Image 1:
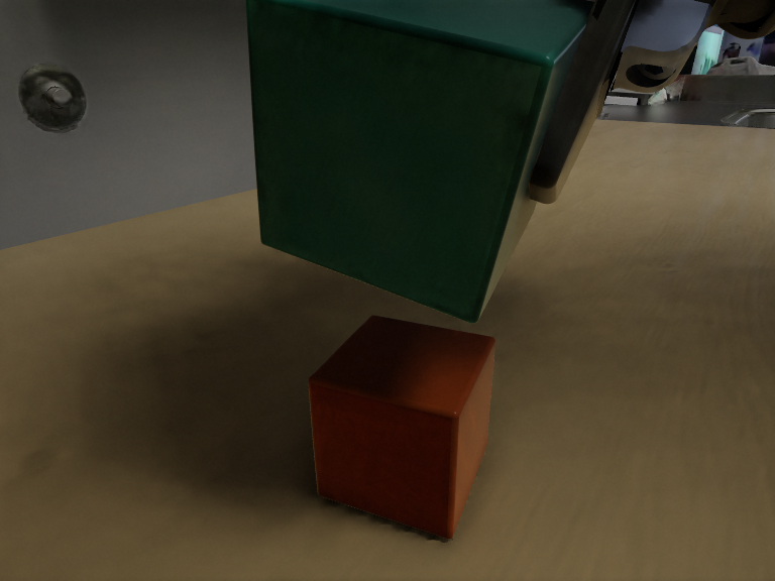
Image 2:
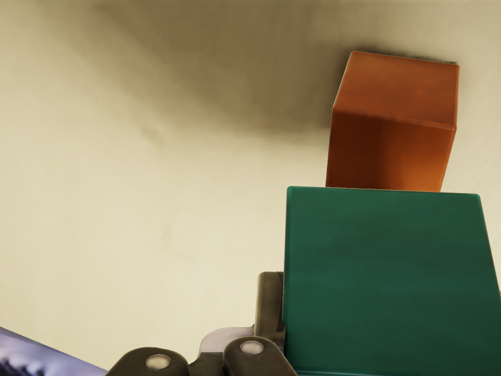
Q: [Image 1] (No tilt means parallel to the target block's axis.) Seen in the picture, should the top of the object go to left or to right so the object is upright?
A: left
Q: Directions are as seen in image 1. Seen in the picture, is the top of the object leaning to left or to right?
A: right
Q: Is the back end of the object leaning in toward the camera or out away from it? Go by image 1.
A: toward
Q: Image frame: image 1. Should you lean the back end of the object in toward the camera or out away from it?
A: away
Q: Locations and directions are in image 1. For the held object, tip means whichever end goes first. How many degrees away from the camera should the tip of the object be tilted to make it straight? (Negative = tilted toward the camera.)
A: -15°
